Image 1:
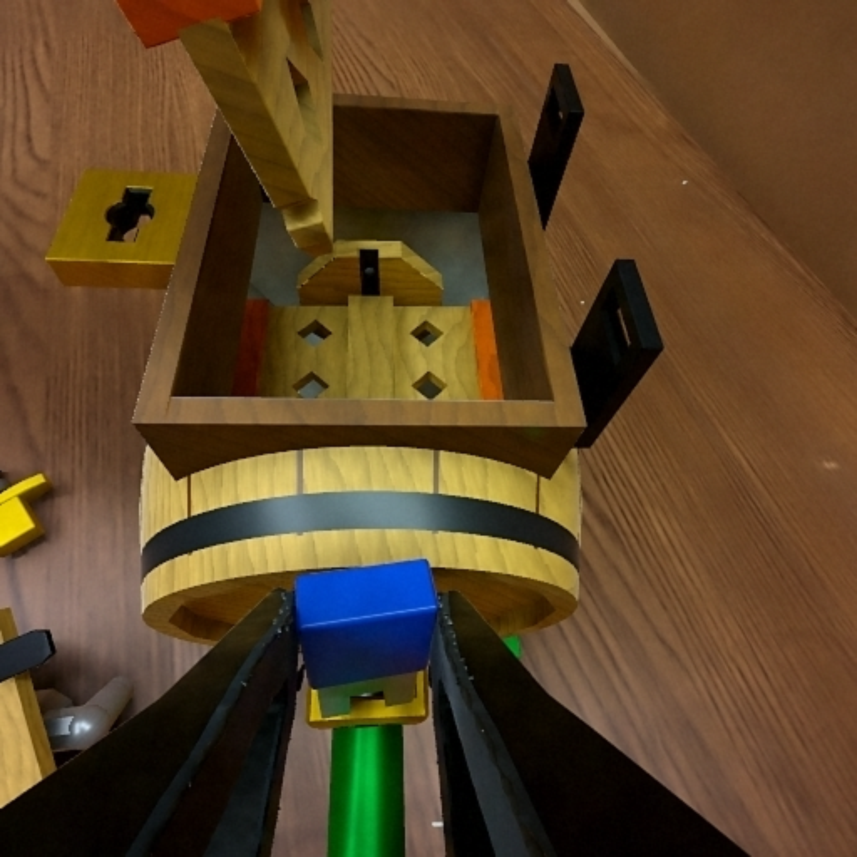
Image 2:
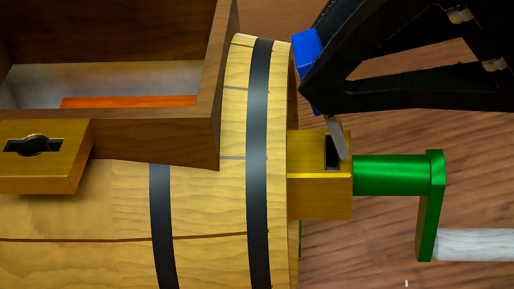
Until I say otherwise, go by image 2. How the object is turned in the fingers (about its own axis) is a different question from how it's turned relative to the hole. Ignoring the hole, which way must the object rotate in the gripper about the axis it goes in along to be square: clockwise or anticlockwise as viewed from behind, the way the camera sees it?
clockwise

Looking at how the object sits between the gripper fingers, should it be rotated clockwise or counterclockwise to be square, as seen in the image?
Clockwise

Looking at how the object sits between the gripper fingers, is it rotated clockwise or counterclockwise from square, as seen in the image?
Counterclockwise

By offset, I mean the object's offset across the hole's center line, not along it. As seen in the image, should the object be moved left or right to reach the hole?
Left

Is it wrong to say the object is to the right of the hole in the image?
No

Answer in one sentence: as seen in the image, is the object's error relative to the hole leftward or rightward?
Its error is rightward.

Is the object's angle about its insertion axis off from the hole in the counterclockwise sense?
Yes.

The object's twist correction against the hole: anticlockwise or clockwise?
The twist correction is clockwise.

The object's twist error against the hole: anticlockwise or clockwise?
The twist error is anticlockwise.

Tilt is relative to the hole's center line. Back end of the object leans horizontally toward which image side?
Left

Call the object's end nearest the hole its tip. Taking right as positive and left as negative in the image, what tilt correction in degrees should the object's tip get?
-15.5°
